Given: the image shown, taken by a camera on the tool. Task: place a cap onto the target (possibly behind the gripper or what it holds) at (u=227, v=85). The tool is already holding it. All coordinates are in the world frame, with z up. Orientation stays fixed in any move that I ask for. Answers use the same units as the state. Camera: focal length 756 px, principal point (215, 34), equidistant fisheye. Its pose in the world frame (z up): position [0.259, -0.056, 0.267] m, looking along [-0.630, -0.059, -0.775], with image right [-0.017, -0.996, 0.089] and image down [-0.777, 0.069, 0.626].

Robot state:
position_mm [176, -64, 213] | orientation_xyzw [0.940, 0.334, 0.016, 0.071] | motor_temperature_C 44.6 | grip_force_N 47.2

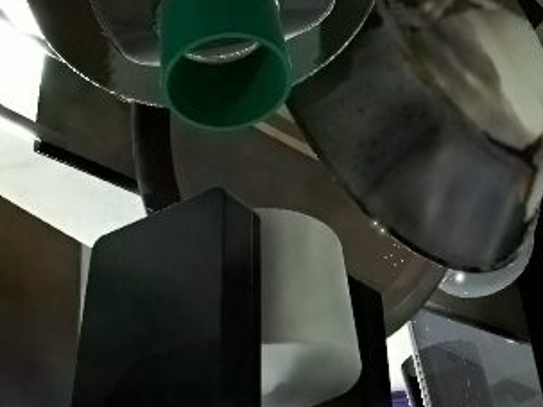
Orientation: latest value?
[0.940, 0.334, 0.016, 0.071]
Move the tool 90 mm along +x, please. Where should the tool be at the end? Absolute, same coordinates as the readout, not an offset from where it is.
[266, -64, 213]
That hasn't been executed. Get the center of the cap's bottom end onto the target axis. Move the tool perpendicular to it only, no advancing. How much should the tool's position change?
[5, 0, 0]
